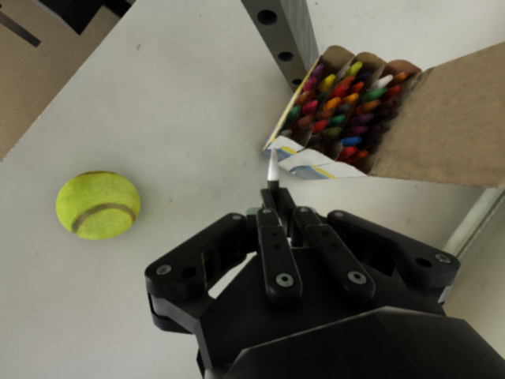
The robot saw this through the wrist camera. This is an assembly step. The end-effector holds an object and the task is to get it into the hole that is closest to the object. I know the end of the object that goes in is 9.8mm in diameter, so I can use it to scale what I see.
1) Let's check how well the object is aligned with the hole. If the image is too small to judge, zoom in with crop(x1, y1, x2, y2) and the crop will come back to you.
crop(180, 0, 420, 240)
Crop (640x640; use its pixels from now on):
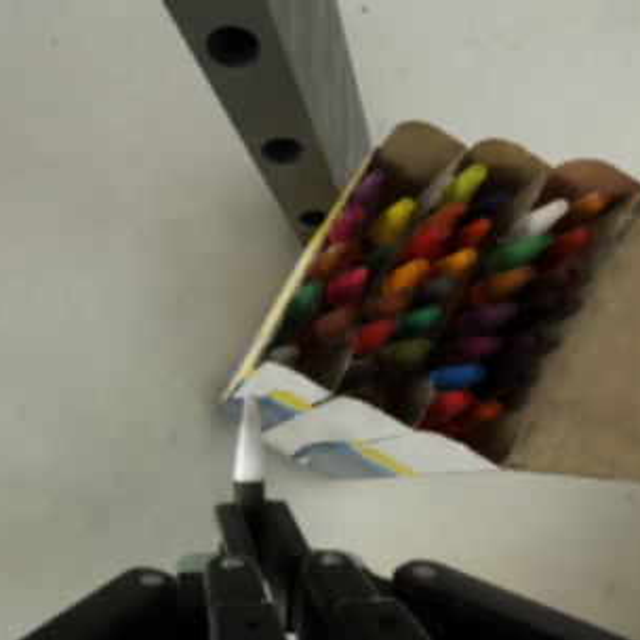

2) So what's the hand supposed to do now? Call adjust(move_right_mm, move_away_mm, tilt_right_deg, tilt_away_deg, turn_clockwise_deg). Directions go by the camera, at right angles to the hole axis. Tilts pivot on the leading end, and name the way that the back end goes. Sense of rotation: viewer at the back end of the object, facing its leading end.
adjust(0.1, 5.1, -7, -8, 0)
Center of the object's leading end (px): [250, 393]
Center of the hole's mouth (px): [283, 151]
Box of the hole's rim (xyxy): [261, 138, 304, 163]
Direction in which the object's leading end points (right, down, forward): [0.00, -0.99, -0.14]
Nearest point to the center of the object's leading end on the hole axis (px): [250, 397]
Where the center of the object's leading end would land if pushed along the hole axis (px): [284, 140]
